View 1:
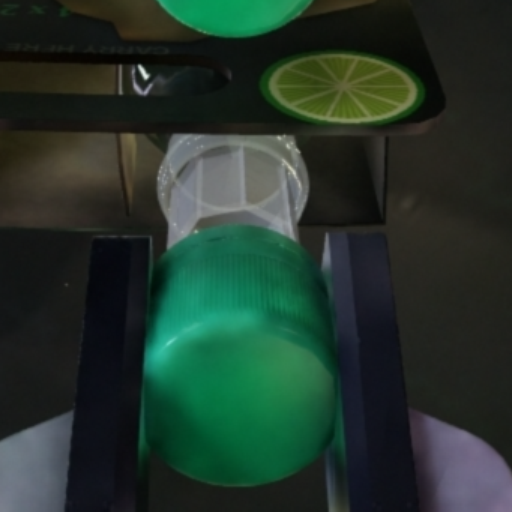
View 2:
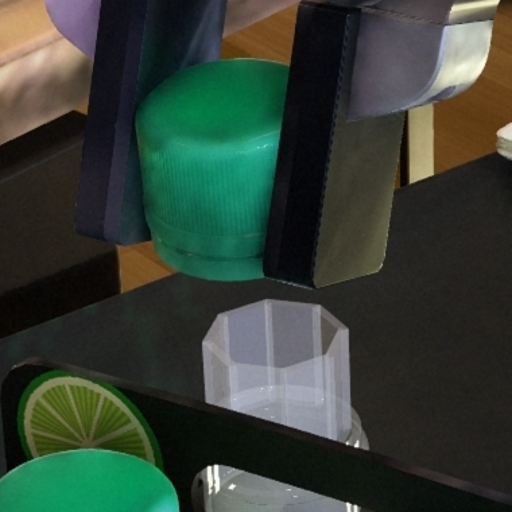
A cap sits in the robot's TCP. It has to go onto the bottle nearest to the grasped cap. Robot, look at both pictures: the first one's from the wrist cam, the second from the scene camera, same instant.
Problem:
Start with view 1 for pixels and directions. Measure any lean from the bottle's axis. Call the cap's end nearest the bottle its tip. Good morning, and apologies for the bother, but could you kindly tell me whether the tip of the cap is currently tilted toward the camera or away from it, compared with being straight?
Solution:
Away
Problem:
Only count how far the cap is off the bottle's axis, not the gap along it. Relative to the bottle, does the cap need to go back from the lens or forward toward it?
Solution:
Back from the lens, 8 mm.
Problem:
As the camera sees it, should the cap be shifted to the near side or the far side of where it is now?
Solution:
the far side
